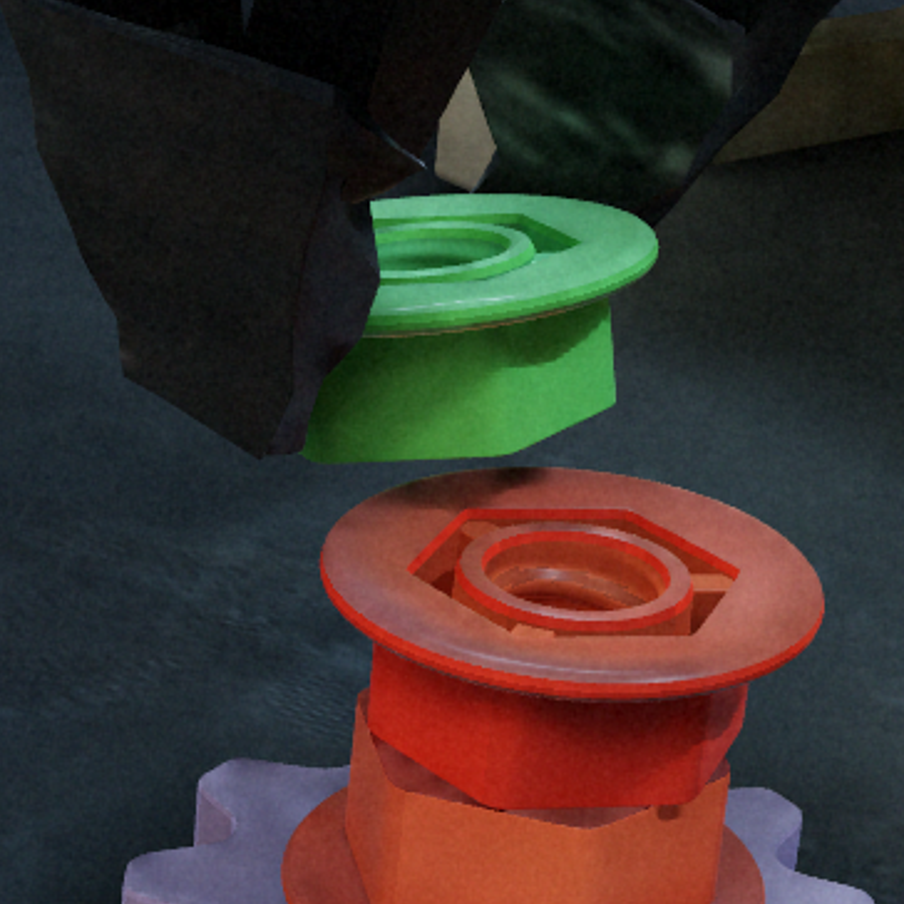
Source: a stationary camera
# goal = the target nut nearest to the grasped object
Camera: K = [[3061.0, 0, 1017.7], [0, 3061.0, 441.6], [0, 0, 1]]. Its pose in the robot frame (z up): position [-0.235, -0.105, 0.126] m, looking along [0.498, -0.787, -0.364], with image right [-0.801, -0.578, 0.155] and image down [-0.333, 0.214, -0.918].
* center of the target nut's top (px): (577, 561)
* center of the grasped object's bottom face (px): (435, 411)
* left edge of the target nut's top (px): (320, 537)
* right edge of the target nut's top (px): (826, 585)
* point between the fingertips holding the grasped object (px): (359, 353)
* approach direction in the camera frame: [-0.16, 0.92, 0.36]
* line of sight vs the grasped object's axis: 73°
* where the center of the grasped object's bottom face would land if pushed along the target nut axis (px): (432, 442)
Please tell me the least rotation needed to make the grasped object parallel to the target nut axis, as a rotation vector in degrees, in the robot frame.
[3, -11, 0]
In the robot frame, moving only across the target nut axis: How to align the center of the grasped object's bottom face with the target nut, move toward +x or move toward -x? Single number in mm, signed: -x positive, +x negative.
+20.8
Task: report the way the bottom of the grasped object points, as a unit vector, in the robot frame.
[-0.19, -0.06, -0.98]
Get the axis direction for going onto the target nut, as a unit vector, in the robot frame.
[0.00, 0.00, -1.00]
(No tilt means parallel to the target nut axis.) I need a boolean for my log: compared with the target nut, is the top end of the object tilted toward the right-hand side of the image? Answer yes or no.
no
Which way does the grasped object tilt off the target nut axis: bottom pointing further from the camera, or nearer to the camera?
nearer
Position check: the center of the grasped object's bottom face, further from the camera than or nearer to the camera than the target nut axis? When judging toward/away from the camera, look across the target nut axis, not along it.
further
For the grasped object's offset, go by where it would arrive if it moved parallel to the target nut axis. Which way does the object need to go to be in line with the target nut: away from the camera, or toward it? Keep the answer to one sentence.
It needs to go toward the camera.
